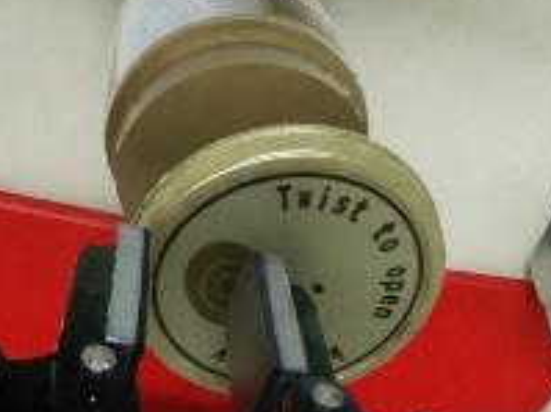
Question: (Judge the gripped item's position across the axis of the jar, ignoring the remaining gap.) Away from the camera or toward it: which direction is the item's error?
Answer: Away from the camera.
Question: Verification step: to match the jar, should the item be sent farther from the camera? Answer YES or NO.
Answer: NO
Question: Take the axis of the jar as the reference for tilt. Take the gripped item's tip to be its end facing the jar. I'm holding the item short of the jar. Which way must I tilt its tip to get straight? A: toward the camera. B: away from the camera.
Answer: A
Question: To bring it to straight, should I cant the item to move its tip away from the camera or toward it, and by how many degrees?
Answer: Tip toward the camera, 6°
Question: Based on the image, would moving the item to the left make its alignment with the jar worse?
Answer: No
